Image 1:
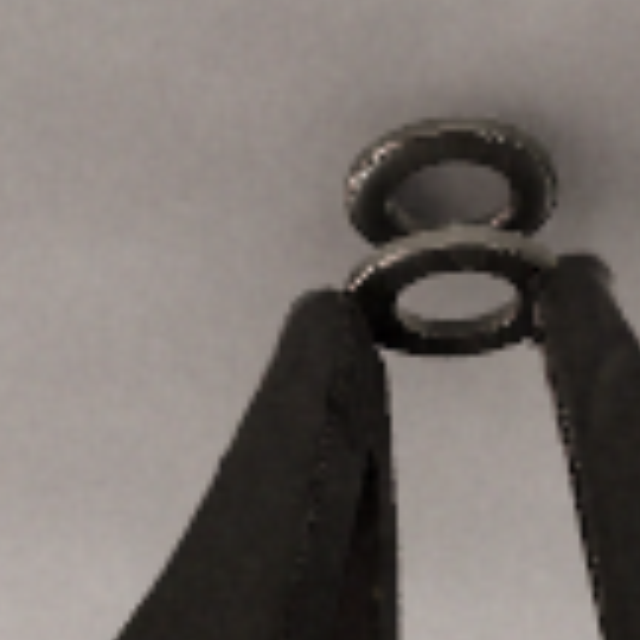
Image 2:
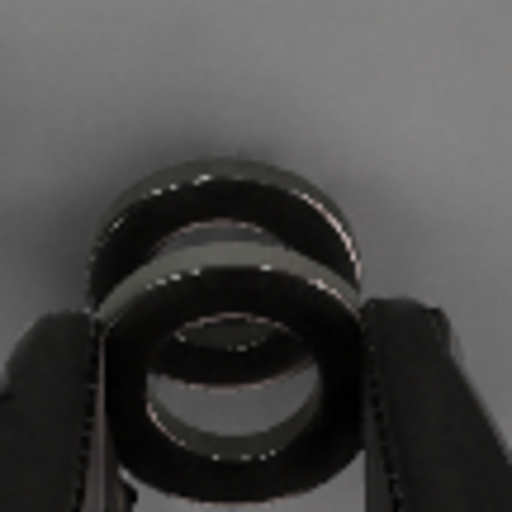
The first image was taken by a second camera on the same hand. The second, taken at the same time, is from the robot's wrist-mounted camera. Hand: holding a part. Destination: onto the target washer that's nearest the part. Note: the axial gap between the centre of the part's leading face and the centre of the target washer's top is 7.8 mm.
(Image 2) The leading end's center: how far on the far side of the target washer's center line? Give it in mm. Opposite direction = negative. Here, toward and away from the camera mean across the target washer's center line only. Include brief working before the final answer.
Image 2: leading end at (233, 365), target washer at (223, 290)
Image 1: leading end at (455, 288), target washer at (452, 204)
Let g be the gap along the axis, d the offset away from image 2's camera, and s the offset to the right in image 2
s ≈ 0.6 mm
In image 2 it looks 4.3 mm out along the axis: 0.73 g + 0.68 d = 4.3
In image 1 it looks 7.4 mm out along the axis: 0.78 g - 0.62 d + 0.04 s = 7.4
Solving: g = 7.8 mm, d = -2.1 mm
Answer: -2.1
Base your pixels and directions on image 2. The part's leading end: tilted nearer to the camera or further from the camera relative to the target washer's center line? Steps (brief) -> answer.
If it were straight, the part would be seen about 49° from end-on
It's seen about 46° from end-on
Its back end leans 49 - 46 = 3° nearer to the camera, so its leading end points further from the camera
Answer: further
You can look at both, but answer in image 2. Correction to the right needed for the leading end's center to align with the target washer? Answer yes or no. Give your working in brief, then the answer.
Leading end at (233, 365), target washer at (223, 290)
Gap along the axis ≈ 7.8 mm
Pushed straight on, it lands at (231, 266)
Its miss has a component of 8.7 px to the right
Scale that way ≈ 14.3 px/mm
Offset = 8.7 / 14.3 = 0.6 mm
Answer: no
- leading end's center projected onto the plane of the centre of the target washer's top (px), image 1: (449, 218)
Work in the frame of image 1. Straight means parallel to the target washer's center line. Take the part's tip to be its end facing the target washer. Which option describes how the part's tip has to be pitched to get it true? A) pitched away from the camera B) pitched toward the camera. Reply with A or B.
A
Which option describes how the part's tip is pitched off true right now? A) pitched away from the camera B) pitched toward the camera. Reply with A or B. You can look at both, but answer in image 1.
B
